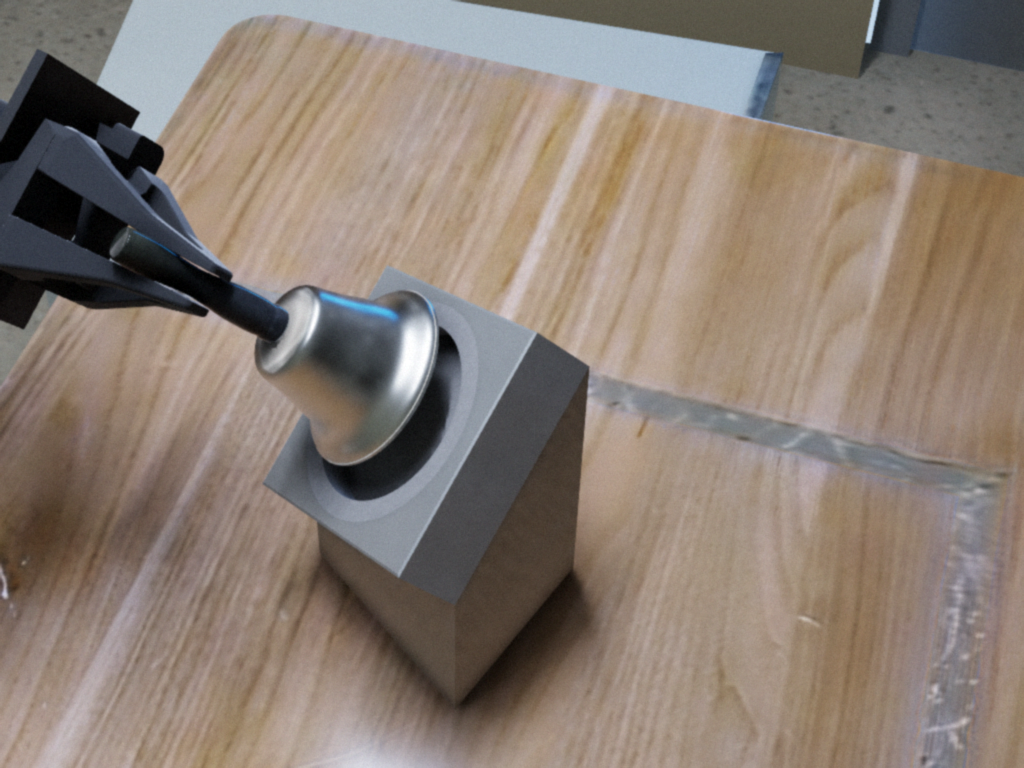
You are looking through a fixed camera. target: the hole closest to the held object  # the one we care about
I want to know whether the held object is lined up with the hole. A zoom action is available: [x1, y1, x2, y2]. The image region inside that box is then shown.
[100, 30, 680, 610]
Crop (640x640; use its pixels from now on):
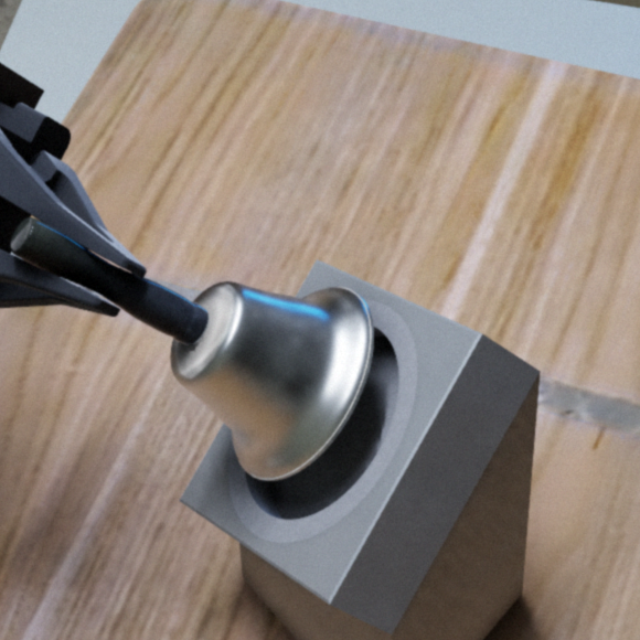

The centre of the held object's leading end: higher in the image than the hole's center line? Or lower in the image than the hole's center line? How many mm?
higher, 8.4 mm

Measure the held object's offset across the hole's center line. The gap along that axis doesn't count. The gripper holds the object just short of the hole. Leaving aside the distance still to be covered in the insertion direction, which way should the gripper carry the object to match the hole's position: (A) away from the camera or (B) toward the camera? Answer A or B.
B

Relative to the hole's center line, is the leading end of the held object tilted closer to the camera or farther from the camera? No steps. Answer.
closer

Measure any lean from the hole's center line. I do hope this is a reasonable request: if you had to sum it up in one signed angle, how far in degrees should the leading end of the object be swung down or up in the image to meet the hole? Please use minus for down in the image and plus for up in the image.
-1.6°

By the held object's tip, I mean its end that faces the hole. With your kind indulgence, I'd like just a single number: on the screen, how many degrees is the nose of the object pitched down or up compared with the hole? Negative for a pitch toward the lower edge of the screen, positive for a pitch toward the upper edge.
+1.6°
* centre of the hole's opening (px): (319, 419)
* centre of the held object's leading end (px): (304, 384)
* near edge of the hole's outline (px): (377, 452)
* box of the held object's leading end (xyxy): [236, 289, 375, 482]
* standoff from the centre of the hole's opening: 6.7 mm
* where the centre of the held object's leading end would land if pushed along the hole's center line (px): (317, 391)
